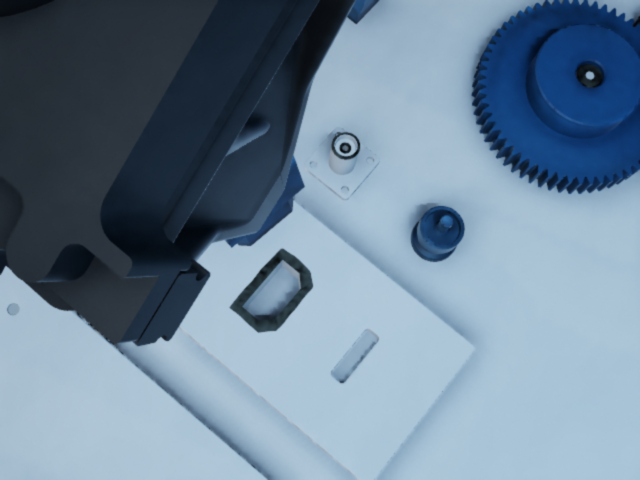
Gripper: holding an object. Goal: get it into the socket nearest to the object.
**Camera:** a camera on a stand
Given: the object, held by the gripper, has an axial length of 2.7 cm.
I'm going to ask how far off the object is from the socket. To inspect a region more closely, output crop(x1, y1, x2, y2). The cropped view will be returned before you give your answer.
crop(150, 160, 340, 350)
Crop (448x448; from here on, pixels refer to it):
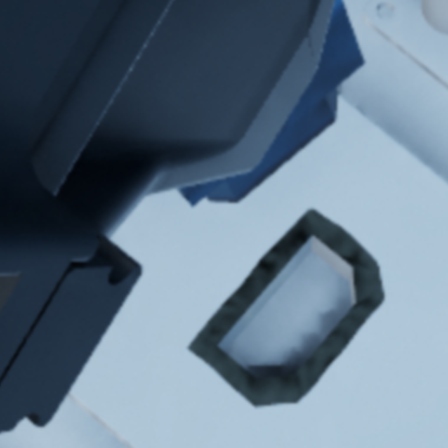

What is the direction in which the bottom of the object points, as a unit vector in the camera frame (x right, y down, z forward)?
[0.13, 0.35, 0.93]

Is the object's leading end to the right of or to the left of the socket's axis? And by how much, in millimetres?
left, 3.5 mm

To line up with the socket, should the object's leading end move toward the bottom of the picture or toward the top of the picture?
down

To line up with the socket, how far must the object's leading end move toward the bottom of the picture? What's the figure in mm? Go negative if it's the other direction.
8.9

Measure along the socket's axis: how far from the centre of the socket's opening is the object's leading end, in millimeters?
Unclear from nearly end-on: about 41 to 67 mm. A look from the side would settle it.

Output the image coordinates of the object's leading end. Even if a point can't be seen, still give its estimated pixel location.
(262, 134)

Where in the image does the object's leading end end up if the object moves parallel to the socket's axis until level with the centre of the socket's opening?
(267, 241)

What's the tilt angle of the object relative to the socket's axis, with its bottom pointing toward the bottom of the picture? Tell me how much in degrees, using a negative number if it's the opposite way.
6

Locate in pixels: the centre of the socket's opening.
(295, 313)

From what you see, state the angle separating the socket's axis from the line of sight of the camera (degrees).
11°
